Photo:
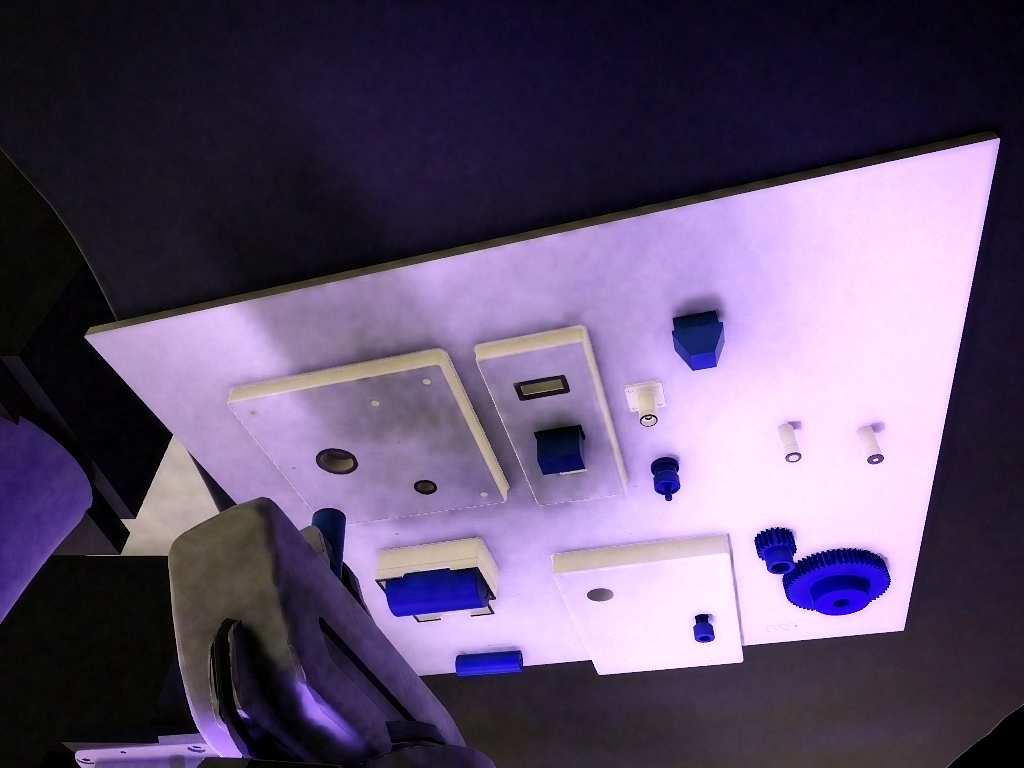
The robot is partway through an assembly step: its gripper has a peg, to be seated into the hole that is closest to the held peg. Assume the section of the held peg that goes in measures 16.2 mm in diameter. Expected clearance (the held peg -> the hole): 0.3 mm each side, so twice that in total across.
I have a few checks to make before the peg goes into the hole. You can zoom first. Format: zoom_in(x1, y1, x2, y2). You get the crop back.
zoom_in(260, 420, 410, 570)
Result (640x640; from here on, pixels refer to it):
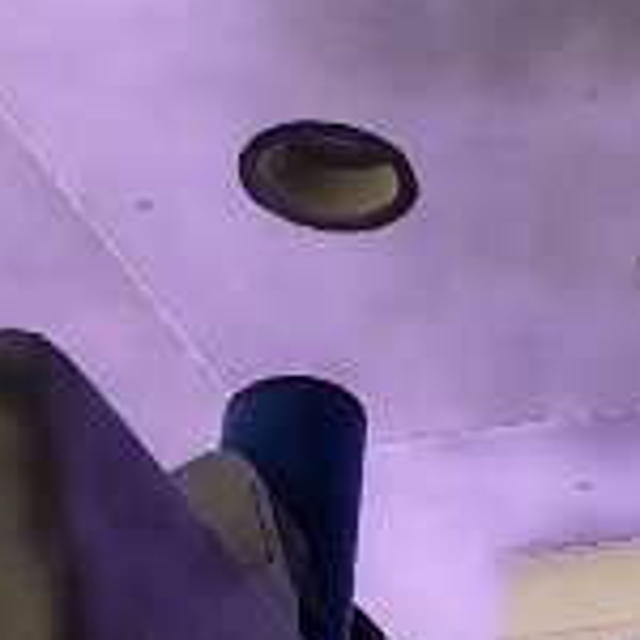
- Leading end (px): [295, 416]
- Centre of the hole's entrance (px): [327, 178]
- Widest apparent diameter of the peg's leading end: 145 px
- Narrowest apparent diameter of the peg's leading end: 86 px
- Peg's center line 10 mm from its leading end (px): [288, 488]
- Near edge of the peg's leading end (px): [305, 372]
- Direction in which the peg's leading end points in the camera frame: [-0.09, -0.68, 0.73]
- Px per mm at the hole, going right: 8.3
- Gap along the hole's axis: 34.9 mm
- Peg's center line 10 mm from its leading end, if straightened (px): [278, 490]
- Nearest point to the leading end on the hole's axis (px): [270, 417]
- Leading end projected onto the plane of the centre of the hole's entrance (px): [351, 177]
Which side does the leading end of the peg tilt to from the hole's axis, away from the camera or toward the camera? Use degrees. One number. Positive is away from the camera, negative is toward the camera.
5
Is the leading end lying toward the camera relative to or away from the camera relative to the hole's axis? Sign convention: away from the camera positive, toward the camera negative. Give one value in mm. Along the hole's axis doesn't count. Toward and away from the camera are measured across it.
-1.3
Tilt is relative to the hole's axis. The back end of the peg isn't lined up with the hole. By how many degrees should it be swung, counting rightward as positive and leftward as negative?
-6°
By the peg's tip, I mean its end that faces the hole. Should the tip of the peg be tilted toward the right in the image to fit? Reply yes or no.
yes
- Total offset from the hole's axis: 3.0 mm
